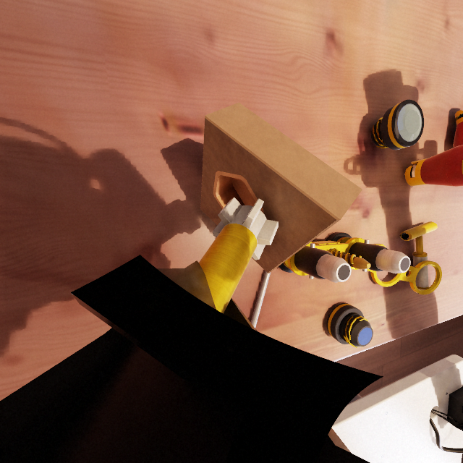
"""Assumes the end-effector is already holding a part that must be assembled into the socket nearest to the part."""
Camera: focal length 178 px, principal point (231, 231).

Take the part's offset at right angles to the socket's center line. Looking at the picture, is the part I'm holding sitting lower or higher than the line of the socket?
lower
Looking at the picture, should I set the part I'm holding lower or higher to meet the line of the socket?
higher
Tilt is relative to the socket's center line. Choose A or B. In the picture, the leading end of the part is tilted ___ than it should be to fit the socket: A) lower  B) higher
B
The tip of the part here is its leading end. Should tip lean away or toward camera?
toward
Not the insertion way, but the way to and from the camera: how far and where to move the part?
12 mm farther from the camera
